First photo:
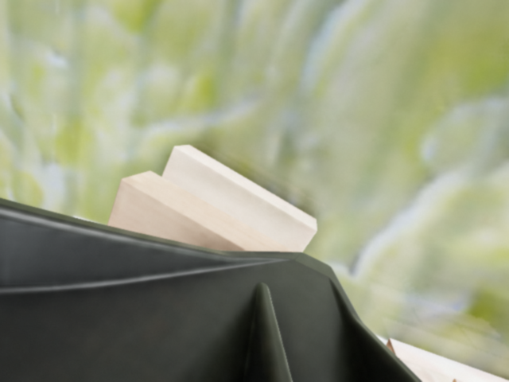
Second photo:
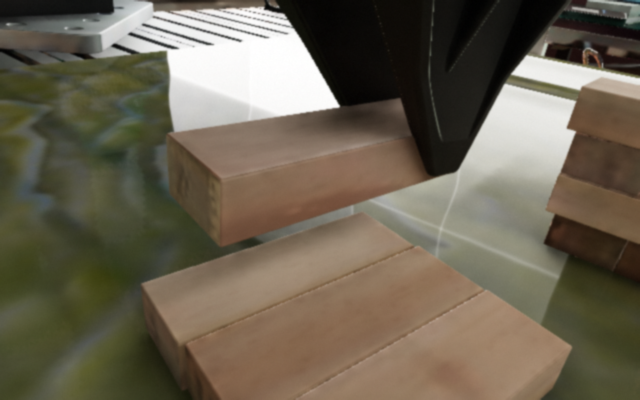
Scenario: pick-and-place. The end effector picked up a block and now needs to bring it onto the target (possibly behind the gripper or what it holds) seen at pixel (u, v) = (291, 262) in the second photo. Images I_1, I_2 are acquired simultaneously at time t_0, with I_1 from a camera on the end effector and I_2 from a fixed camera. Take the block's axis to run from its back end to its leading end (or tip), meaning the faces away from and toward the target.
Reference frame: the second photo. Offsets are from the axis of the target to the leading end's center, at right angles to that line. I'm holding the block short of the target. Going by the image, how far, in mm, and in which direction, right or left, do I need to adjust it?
8.0 mm, left
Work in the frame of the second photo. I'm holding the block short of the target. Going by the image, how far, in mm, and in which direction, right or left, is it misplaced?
8.0 mm, right
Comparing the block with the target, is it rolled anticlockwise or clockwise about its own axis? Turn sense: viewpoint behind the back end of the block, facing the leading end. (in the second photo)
Anticlockwise
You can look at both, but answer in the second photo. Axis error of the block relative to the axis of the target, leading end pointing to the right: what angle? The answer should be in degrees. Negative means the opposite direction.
-1
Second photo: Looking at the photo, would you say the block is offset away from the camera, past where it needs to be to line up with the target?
Yes
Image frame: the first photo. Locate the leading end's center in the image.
[226, 246]
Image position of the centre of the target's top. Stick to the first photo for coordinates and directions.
[232, 209]
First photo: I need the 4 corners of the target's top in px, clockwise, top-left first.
[173, 144], [318, 230], [289, 272], [155, 190]
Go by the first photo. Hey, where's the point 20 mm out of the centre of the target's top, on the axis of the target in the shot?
[216, 224]
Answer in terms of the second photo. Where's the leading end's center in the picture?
[329, 181]
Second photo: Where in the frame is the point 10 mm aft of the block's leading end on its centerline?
[334, 145]
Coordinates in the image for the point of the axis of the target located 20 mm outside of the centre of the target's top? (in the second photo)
[296, 199]
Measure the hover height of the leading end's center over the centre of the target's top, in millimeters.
24.6
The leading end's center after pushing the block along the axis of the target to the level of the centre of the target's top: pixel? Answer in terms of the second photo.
[320, 259]
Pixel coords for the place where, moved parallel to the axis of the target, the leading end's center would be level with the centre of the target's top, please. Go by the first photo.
[243, 223]
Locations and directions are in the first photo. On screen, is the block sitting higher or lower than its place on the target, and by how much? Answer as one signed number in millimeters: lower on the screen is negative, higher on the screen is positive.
-6.4 mm
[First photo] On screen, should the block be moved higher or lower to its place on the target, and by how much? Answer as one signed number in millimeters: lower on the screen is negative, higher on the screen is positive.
+6.4 mm
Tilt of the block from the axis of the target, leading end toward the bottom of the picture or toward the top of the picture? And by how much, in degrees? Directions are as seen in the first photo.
1 degree up
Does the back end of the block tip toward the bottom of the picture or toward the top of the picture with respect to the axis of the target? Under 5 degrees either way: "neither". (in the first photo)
neither
